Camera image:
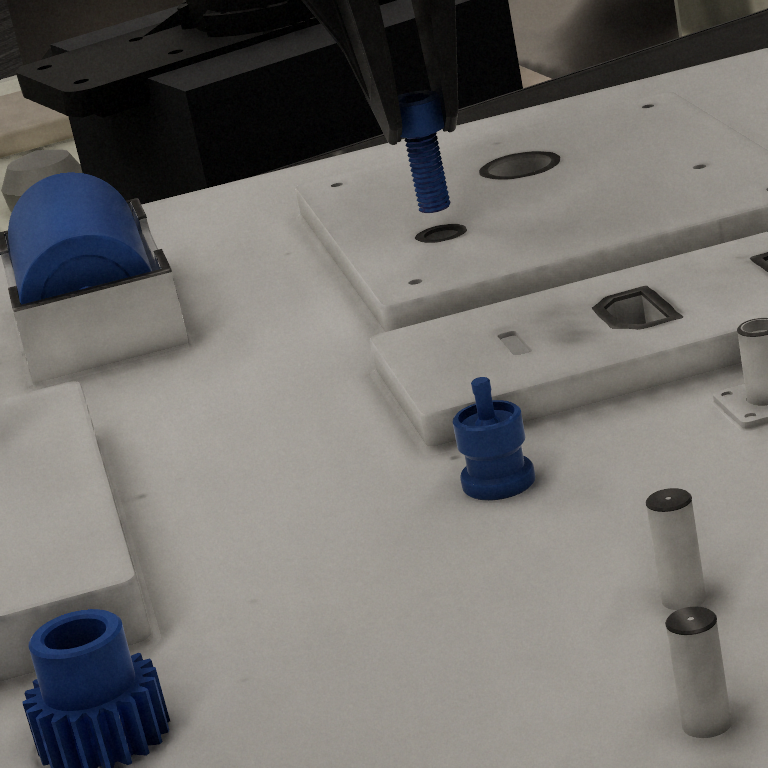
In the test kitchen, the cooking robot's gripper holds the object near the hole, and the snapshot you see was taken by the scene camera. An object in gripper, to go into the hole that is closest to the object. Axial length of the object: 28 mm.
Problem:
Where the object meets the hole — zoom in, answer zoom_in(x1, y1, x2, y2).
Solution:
zoom_in(360, 90, 550, 280)
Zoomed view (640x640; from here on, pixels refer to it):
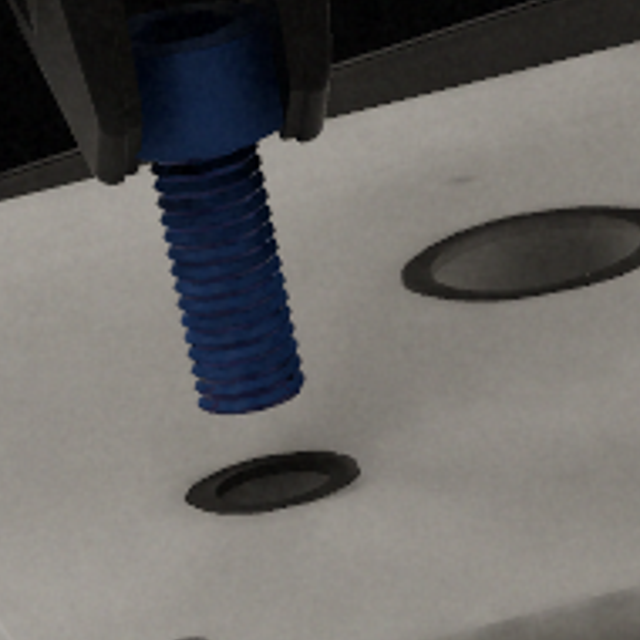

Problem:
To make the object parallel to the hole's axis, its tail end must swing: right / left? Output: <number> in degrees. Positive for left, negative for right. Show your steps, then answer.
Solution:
Leading end at (251, 397)
20 mm back along its center line: (208, 138)
If it were straight, that would be at (203, 138)
The difference has a component of 5.1 px right
At about 13.8 px/mm, that's 5.1 / 13.8 = 0.4 mm
Its tail end leans asin(0.4 / 20) = 1° that way, so its leading end points left
=> 1

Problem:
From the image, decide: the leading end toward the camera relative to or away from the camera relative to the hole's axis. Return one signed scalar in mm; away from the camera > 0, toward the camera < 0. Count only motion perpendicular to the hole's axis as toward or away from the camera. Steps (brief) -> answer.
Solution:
Leading end at (251, 397), hole at (273, 482)
Gap along the axis ≈ 6.2 mm
Pushed straight in, it lands at (266, 476)
Its miss has a component of 7.3 px away from the camera
Scale that way ≈ 4.35 px/mm
Offset = 7.3 / 4.35 = 1.7 mm
=> 1.7

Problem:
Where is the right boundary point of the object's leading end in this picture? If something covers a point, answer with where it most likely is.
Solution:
(307, 387)

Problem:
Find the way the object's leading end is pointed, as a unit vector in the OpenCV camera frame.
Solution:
[0.17, 0.90, 0.40]

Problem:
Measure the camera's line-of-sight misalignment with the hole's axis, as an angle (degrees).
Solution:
71 degrees

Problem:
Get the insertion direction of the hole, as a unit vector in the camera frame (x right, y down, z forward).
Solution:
[0.19, 0.91, 0.38]

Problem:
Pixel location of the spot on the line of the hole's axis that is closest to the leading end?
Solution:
(258, 403)

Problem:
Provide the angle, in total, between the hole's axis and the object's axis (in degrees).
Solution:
1 degree
